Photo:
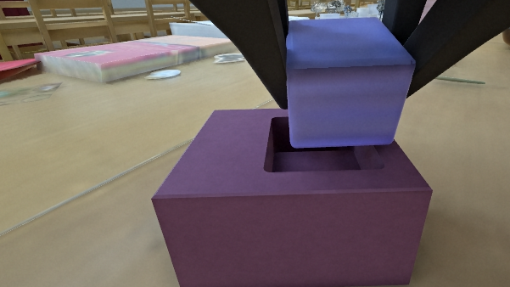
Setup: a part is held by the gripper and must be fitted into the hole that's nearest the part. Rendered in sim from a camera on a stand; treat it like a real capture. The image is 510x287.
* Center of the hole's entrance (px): (318, 138)
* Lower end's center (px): (334, 114)
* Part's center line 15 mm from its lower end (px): (337, 73)
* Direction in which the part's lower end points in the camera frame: [0.03, 0.78, 0.62]
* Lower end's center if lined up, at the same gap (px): (318, 120)
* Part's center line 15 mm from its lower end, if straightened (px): (336, 68)
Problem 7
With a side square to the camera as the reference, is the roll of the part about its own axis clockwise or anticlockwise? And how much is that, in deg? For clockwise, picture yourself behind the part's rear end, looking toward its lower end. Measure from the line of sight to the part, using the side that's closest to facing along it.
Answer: 11° anticlockwise
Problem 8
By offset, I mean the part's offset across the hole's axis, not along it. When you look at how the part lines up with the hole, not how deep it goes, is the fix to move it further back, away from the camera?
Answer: No
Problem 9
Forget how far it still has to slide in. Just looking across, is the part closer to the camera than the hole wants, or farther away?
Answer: farther away
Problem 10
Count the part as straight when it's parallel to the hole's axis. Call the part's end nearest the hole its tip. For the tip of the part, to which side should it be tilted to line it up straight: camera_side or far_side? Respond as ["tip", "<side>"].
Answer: ["tip", "camera_side"]
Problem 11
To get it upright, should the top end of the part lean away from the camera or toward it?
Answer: away
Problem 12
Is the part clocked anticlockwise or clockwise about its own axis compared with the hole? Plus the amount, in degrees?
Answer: 0°
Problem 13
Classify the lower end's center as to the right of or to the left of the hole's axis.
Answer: Right
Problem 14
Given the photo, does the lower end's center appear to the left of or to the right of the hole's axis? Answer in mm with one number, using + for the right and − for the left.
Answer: 4.8
